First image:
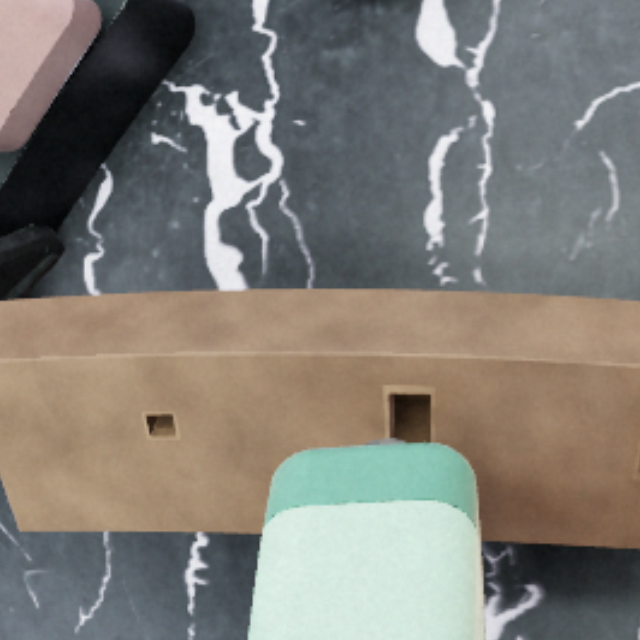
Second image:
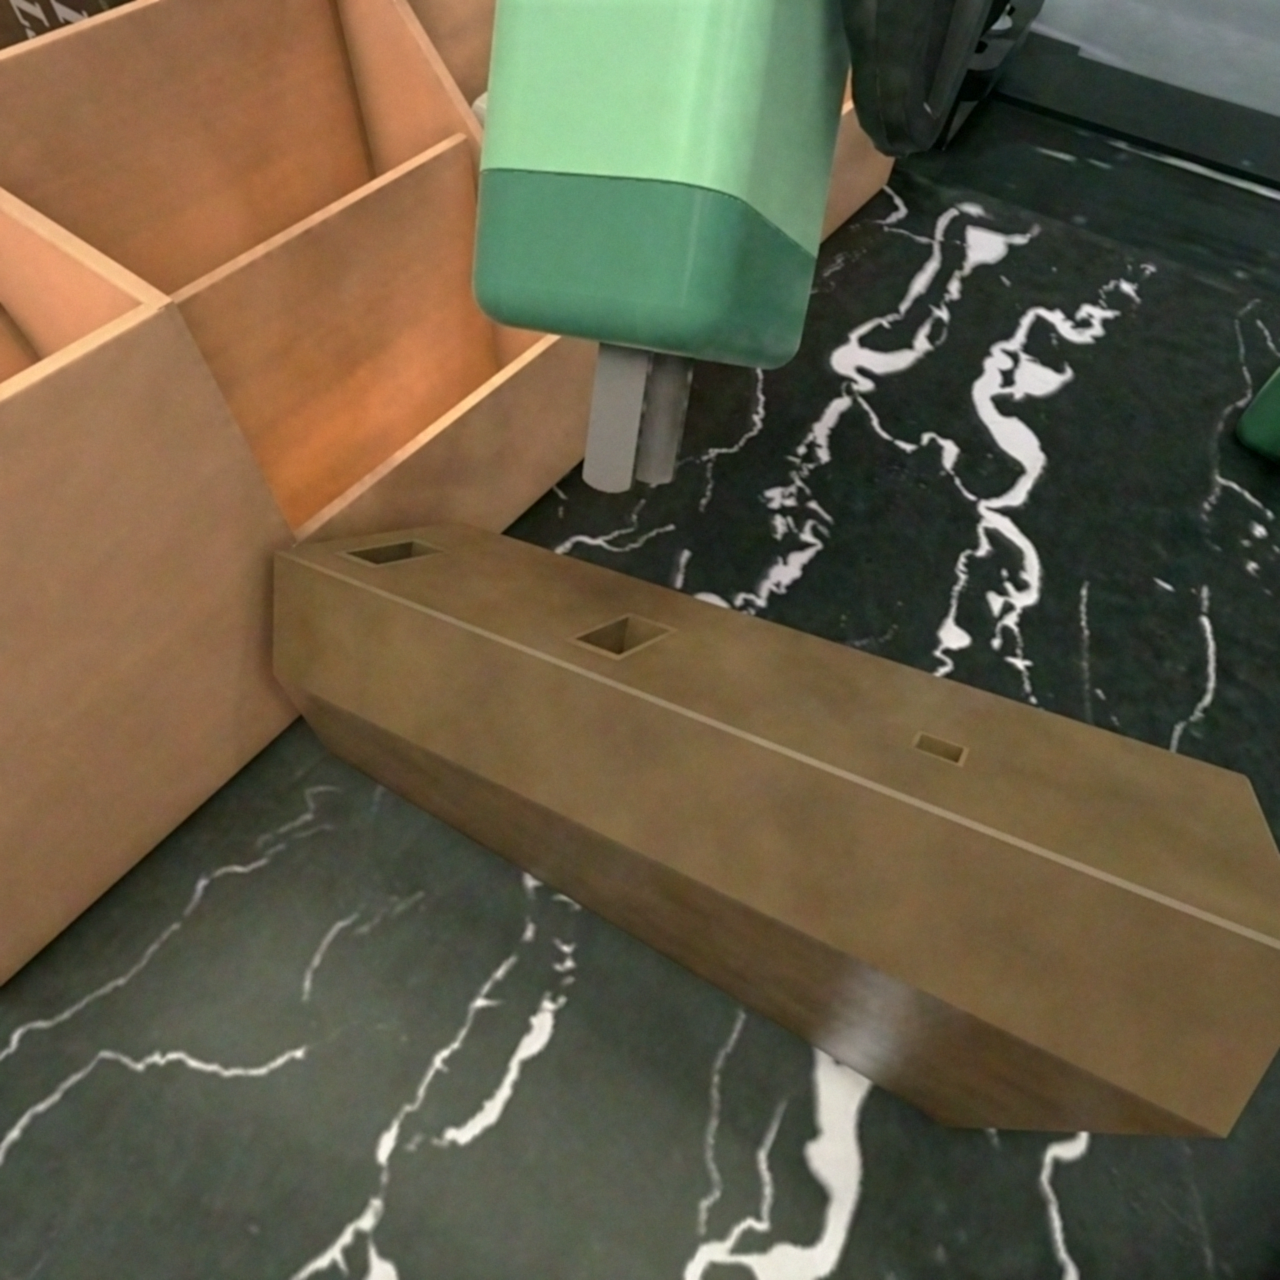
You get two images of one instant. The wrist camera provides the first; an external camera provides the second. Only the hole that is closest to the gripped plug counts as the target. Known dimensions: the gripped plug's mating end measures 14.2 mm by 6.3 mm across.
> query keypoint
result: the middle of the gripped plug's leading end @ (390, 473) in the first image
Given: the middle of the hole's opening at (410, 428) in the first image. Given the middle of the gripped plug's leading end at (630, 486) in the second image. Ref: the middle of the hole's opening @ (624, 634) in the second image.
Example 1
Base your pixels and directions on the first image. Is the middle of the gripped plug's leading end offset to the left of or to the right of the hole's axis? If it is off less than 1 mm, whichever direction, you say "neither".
Left
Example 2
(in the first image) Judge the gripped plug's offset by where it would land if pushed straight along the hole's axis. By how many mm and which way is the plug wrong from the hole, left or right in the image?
2.4 mm left
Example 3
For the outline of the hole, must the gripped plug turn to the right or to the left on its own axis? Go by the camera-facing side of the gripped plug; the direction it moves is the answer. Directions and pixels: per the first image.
Right
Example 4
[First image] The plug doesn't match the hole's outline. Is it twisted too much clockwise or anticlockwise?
anticlockwise
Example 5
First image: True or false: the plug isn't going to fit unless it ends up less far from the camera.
False
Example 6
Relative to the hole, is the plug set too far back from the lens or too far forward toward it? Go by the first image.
Too far forward toward the lens, 8.3 mm.
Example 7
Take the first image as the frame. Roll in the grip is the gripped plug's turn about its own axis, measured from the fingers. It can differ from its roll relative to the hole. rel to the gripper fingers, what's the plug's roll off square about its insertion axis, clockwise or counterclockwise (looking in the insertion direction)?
counterclockwise
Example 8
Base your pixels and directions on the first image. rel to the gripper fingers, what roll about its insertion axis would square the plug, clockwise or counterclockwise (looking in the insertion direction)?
clockwise
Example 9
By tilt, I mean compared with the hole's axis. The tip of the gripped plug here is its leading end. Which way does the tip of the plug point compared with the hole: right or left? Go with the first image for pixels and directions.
Left
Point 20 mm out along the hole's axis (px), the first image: (403, 505)
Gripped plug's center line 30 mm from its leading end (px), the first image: (381, 619)
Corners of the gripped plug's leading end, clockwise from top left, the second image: (580, 486), (631, 477), (674, 487), (628, 497)
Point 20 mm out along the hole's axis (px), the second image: (648, 496)
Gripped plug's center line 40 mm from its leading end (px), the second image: (683, 113)
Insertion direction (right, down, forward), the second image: [-0.17, 0.92, 0.35]
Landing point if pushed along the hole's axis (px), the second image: (602, 652)
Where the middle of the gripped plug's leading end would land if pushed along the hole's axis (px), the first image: (399, 388)
